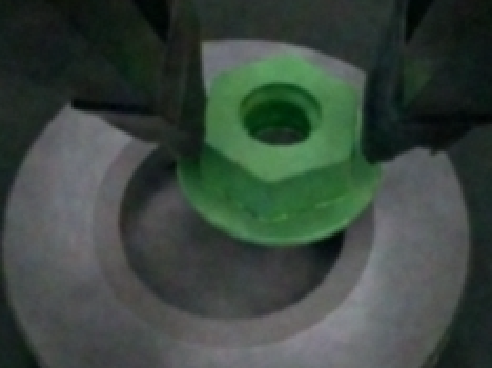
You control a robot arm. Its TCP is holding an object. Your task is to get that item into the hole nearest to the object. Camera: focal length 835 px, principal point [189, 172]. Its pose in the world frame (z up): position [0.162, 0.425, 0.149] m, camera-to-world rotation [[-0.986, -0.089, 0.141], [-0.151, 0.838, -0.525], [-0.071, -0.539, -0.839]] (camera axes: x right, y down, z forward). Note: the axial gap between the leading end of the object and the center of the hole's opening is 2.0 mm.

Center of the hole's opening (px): [231, 213]
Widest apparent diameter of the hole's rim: 228 px
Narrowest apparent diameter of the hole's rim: 197 px
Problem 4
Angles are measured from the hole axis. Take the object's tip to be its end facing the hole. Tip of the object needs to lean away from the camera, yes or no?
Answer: Yes
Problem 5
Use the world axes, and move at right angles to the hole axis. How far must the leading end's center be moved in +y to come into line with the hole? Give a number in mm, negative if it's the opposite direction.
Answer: 9.9
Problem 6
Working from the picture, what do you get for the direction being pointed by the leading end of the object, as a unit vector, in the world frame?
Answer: [0.01, 0.07, -1.00]
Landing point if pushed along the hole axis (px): [277, 167]
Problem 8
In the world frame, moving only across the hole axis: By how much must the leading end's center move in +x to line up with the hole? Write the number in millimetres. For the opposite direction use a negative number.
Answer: 6.8
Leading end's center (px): [277, 161]
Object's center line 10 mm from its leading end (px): [279, 123]
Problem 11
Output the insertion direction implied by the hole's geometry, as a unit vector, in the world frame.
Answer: [0.00, 0.00, -1.00]
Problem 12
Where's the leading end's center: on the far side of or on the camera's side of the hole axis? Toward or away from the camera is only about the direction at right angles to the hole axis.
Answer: Far side
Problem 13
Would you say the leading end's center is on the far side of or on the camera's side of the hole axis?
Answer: Far side
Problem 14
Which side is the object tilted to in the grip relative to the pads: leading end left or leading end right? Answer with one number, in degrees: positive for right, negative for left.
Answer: -1
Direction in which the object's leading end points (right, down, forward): [0.06, 0.60, 0.80]
